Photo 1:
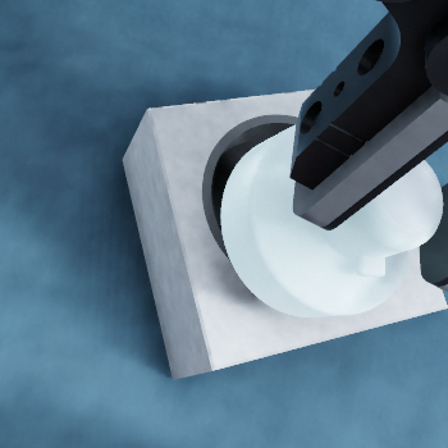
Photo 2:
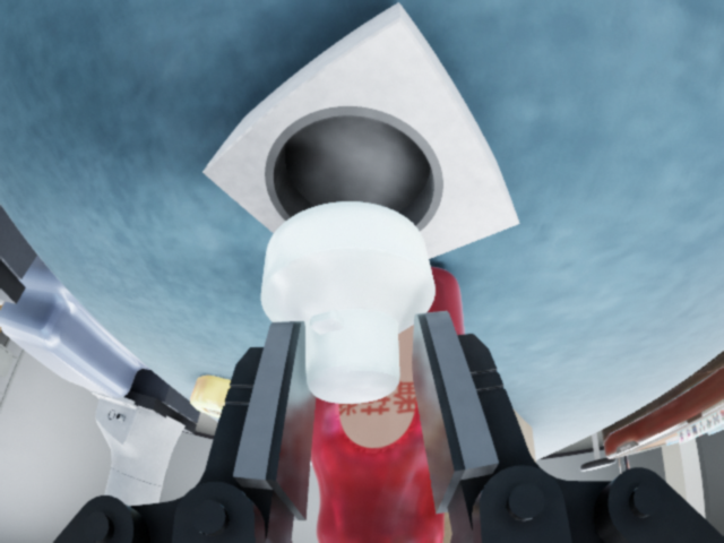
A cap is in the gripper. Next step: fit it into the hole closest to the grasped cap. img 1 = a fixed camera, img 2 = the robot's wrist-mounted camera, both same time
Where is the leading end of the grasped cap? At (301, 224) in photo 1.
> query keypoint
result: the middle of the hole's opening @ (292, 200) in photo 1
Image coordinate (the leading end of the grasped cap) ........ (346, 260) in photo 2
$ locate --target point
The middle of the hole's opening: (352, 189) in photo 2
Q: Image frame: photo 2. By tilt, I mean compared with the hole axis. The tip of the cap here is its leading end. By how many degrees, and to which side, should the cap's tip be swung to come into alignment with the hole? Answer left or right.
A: 9.3 degrees, right
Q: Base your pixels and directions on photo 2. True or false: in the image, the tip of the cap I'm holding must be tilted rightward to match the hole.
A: True
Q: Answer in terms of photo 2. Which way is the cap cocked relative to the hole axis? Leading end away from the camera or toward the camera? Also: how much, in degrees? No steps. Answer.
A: Toward, 1.5°
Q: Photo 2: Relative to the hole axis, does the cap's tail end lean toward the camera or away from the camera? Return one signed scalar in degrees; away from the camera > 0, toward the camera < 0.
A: 1.5
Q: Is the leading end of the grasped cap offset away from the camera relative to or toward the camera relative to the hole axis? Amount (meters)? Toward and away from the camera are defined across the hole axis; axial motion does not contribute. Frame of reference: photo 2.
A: Away, 0.0119 m
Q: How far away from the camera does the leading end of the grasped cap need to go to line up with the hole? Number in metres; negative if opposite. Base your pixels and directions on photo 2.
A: -0.0119
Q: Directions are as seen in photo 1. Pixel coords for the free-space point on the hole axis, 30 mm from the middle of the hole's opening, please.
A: (348, 158)
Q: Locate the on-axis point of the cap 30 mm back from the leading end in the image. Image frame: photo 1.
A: (386, 199)
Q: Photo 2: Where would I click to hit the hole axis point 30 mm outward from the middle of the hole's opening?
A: (337, 276)
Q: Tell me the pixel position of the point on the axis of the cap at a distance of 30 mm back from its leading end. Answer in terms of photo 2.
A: (352, 368)
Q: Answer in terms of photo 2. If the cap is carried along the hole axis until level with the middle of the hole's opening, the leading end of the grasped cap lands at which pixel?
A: (352, 222)
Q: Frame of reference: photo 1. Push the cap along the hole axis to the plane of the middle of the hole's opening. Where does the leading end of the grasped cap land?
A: (276, 240)
